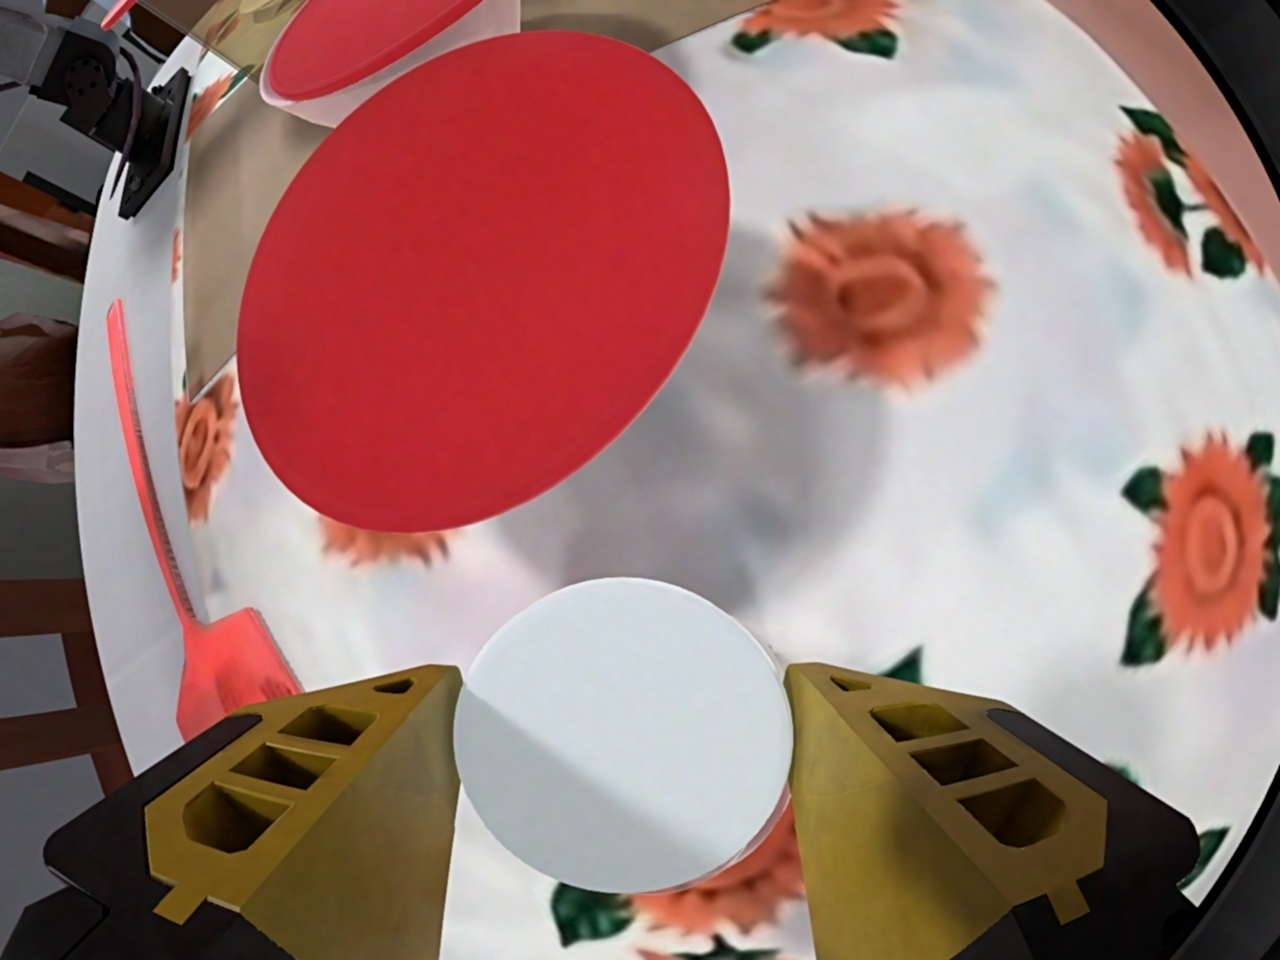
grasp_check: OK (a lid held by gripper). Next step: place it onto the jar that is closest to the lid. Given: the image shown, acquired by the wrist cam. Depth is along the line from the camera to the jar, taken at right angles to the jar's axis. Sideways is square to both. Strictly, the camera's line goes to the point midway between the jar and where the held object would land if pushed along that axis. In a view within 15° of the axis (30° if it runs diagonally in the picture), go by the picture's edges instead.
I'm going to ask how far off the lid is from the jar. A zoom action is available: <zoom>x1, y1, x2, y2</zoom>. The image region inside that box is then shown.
<zoom>360, 370, 950, 960</zoom>
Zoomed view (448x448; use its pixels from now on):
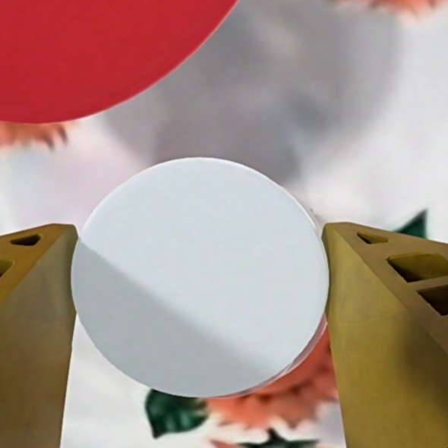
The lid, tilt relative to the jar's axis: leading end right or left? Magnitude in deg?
Left, 12.0 deg
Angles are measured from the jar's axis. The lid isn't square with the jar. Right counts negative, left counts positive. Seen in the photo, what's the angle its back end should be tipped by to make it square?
12.0°
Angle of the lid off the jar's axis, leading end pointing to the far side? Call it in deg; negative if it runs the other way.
9.1
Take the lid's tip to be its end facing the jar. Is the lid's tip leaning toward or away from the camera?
It's leaning away from the camera.
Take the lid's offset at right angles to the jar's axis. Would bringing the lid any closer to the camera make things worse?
Yes
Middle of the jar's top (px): (204, 322)
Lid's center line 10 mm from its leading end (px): (199, 289)
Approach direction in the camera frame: [0.23, 0.12, 0.97]
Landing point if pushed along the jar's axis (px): (208, 266)
